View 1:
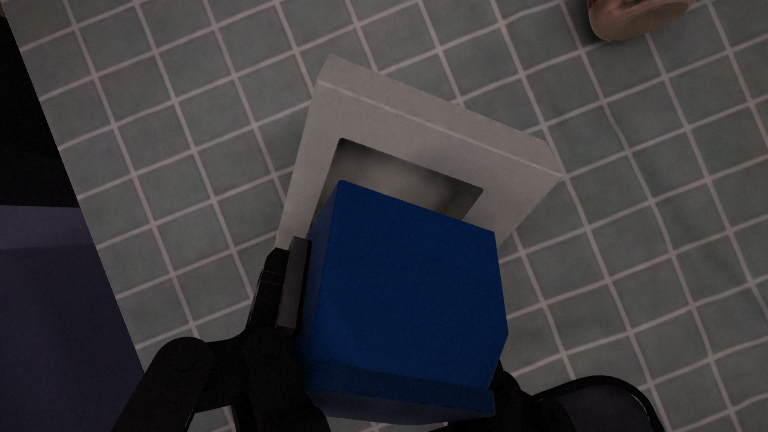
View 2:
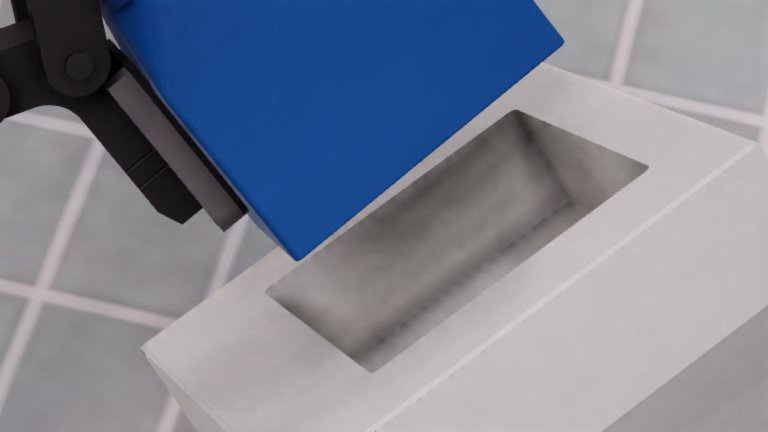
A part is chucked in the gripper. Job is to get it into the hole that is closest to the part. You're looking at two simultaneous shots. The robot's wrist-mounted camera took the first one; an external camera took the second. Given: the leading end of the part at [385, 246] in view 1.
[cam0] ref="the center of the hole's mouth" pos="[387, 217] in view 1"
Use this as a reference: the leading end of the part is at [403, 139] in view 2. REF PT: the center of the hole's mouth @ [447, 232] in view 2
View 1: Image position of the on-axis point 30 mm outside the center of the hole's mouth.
[383, 267]
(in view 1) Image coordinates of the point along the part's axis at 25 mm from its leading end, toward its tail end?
[381, 304]
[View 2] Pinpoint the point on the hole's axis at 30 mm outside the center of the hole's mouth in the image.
[370, 107]
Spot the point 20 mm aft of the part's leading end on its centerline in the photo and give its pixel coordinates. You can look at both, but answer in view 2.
[337, 57]
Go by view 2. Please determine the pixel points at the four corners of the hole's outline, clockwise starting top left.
[262, 291], [514, 108], [651, 167], [371, 374]
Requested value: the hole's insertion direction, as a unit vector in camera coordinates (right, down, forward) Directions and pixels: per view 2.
[0.50, 0.79, 0.36]
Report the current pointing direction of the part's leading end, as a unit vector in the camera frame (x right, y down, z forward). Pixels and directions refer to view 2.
[0.62, 0.77, 0.18]
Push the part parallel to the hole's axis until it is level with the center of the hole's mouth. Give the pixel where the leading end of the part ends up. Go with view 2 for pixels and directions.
[461, 233]
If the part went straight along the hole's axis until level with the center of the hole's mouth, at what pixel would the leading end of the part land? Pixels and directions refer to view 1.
[388, 210]
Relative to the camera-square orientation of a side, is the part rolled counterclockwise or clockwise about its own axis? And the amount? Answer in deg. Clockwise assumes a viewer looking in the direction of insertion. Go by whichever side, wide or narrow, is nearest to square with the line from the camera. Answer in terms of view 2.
Counterclockwise, 5.0°
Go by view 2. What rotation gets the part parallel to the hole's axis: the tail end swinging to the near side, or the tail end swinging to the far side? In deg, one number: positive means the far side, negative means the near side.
-10.8
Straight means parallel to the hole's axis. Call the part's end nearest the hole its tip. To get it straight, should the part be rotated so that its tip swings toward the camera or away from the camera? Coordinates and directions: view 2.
Away from the camera
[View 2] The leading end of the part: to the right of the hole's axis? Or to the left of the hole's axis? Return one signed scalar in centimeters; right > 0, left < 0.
0.21
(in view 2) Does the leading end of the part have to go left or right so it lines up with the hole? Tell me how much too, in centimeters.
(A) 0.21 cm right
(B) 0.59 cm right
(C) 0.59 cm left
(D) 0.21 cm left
D
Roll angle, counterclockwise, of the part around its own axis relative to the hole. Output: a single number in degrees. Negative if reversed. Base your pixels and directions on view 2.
-5.2
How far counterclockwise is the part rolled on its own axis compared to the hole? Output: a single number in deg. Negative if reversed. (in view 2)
-5.2
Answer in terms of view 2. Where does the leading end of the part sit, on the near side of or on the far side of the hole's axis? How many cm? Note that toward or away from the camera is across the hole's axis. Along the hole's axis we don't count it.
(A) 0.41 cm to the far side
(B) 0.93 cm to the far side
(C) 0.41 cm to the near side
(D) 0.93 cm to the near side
C
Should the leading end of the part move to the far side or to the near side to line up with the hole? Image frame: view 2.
Far side
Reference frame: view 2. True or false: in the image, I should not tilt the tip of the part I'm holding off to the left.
False
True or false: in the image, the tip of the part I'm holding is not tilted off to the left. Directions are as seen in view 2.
True
